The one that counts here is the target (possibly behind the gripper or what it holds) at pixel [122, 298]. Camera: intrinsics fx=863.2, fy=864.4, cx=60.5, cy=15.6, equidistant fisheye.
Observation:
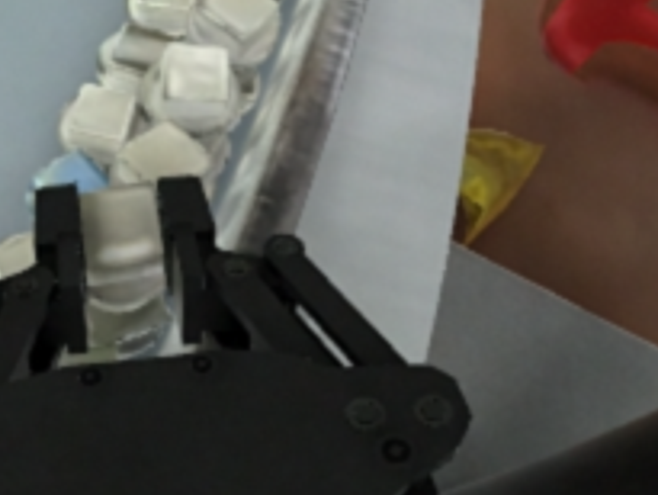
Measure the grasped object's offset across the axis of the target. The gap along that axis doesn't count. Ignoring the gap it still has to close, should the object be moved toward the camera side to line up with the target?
No
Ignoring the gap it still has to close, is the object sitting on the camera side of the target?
Yes
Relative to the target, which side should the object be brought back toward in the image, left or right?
Right
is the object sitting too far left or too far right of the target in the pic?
too far left
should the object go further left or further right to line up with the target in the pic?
further right
